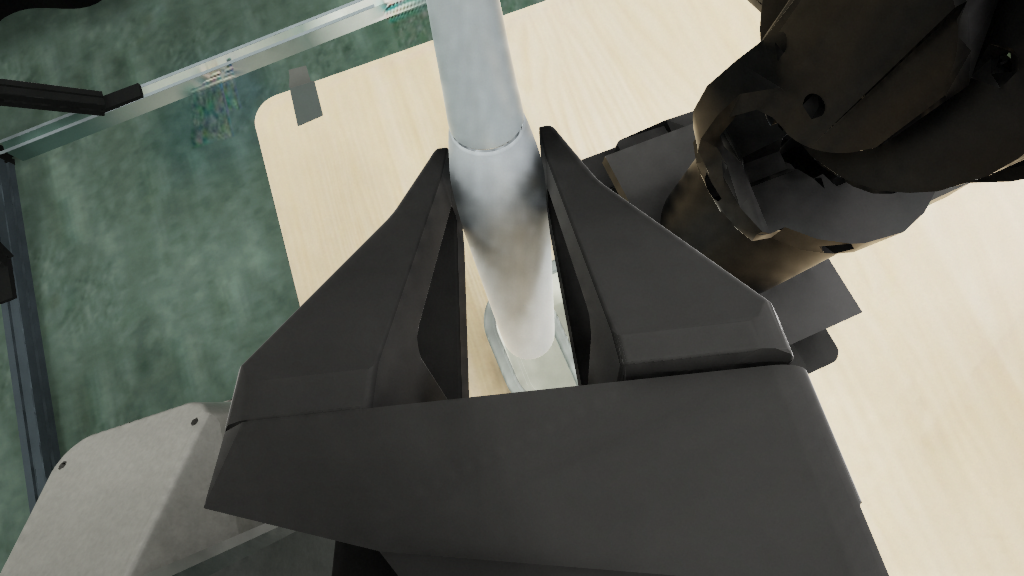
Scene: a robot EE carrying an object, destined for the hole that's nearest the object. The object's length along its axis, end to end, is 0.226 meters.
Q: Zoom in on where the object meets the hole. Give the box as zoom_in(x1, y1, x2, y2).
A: zoom_in(410, 210, 610, 410)
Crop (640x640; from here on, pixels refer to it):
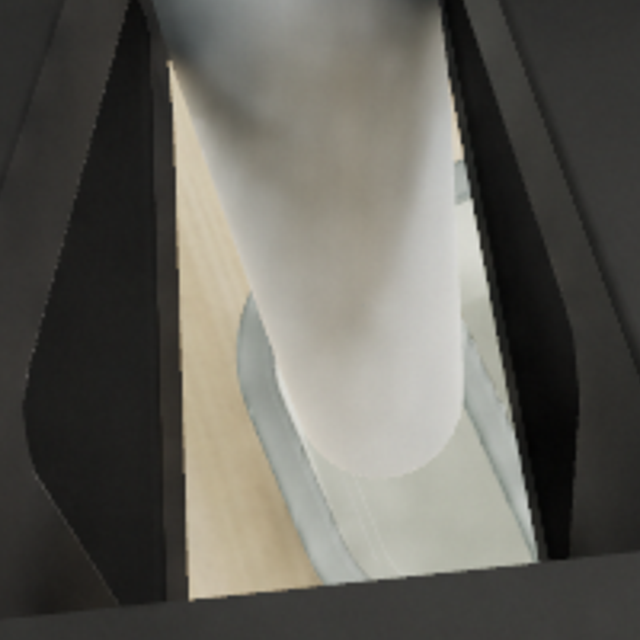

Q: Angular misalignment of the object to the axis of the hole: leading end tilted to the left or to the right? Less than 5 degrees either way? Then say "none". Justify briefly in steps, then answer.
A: Leading end at (380, 400)
50 mm back along its center line: (355, 275)
If it were straight, that would be at (365, 342)
The difference has a component of 10.2 px to the left
At about 8.47 px/mm, that's 10.2 / 8.47 = 1.2 mm
Its top leans asin(1.2 / 50) = 1° that way, so its leading end points to the right
Answer: none

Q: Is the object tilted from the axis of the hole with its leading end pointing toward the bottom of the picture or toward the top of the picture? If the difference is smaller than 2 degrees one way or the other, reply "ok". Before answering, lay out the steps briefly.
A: Leading end at (380, 400)
50 mm back along its center line: (355, 275)
If it were straight, that would be at (365, 342)
The difference has a component of 68.0 px toward the top of the picture
At about 8.32 px/mm, that's 68.0 / 8.32 = 8.2 mm
Its top leans asin(8.2 / 50) = 9° that way, so its leading end points toward the bottom of the picture
Answer: down

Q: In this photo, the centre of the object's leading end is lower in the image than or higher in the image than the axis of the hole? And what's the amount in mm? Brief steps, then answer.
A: Leading end at (380, 400), hole at (387, 431)
Gap along the axis ≈ 35.6 mm
Pushed straight in, it lands at (387, 428)
Its miss has a component of 3.0 px toward the top of the picture
Scale that way ≈ 5.89 px/mm
Offset = 3.0 / 5.89 = 0.5 mm
Answer: 0.5 mm higher

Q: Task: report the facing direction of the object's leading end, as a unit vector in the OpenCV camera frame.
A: [0.09, 0.38, 0.92]

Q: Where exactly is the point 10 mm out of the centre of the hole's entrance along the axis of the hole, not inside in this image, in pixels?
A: (385, 424)

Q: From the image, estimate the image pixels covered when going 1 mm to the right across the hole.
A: 5.9

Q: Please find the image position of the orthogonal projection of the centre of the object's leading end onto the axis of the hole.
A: (380, 403)

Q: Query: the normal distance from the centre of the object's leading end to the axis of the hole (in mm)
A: 0.5
